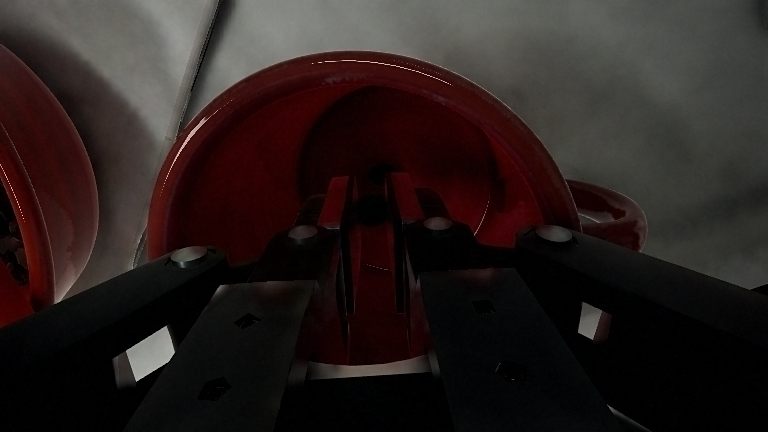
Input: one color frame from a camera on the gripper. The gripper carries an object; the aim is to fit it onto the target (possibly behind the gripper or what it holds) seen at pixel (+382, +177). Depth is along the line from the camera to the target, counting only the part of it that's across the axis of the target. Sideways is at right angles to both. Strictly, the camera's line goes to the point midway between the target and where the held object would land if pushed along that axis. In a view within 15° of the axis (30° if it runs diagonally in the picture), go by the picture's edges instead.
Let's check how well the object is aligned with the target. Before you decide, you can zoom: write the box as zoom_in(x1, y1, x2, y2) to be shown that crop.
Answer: zoom_in(320, 140, 420, 240)
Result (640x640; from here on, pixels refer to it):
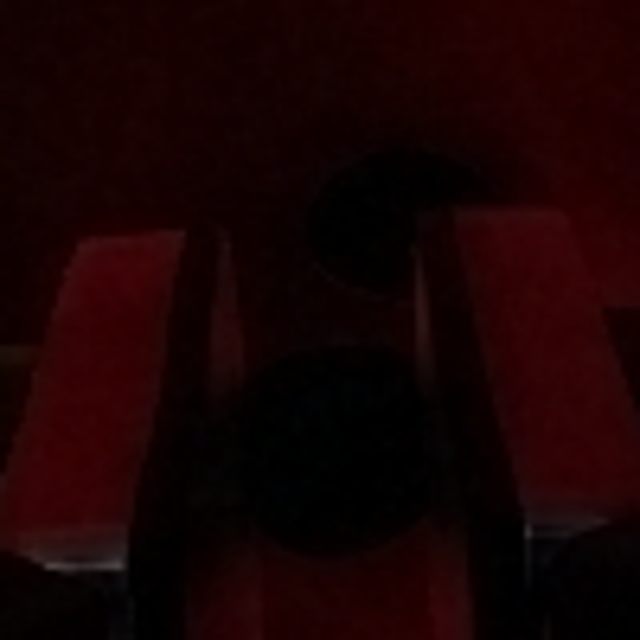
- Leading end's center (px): [342, 437]
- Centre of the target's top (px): [398, 237]
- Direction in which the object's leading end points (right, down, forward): [0.05, -0.18, 0.98]
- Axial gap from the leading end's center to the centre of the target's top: 34.4 mm
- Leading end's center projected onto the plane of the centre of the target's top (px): [439, 241]
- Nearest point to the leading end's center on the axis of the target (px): [291, 431]
